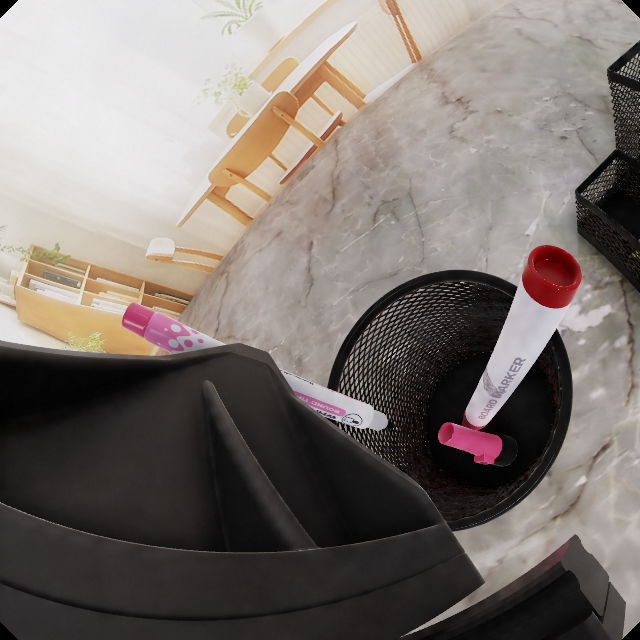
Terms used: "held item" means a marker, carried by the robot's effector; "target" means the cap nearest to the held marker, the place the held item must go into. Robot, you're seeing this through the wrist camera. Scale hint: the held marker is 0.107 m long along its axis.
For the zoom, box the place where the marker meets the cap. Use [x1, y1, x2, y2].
[290, 350, 460, 520]
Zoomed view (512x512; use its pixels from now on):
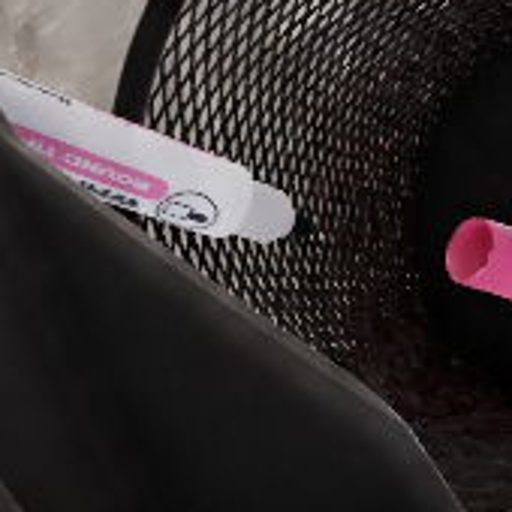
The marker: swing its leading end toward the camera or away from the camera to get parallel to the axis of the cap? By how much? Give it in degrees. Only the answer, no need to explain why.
8.0° toward
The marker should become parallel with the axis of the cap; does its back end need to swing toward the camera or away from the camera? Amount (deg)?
8.0° away
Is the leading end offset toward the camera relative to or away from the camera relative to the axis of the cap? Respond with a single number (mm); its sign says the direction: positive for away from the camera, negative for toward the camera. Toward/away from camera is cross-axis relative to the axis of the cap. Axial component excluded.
0
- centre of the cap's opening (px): x=468, y=249
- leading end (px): x=314, y=231
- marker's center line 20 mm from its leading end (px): x=198, y=191
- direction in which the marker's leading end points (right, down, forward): [0.85, 0.43, 0.32]
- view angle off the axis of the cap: 48.8°
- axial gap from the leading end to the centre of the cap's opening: 28 mm
